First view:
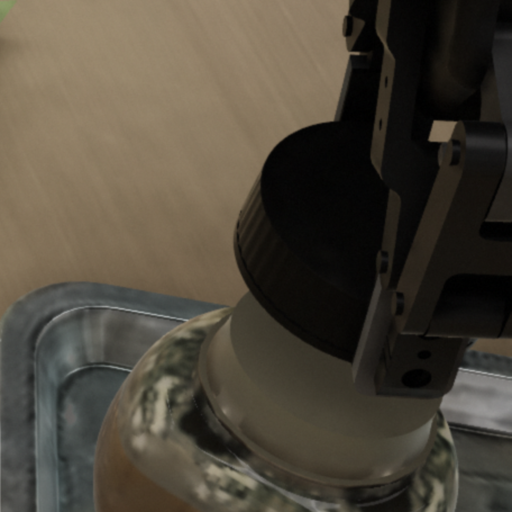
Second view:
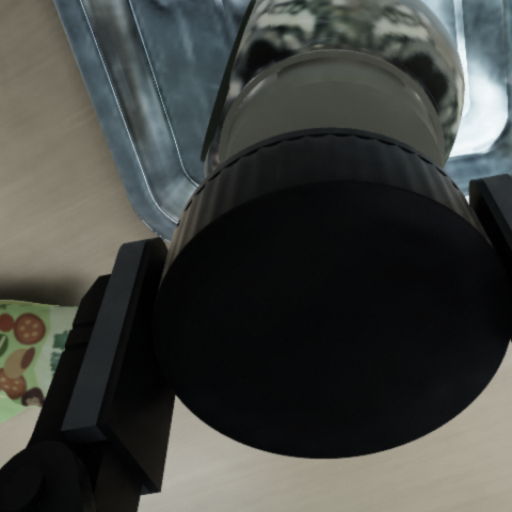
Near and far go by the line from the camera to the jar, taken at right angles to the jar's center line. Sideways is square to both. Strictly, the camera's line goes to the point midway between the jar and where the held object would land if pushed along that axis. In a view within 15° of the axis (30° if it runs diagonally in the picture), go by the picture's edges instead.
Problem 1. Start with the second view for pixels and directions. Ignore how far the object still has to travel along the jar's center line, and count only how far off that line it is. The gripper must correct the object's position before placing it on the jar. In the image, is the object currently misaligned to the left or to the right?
To the left
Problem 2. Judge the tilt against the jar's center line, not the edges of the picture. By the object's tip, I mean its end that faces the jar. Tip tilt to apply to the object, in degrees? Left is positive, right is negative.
-3°
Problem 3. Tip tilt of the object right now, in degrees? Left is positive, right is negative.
+3°
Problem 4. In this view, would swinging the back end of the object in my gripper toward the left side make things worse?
No
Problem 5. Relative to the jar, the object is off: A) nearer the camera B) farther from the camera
B
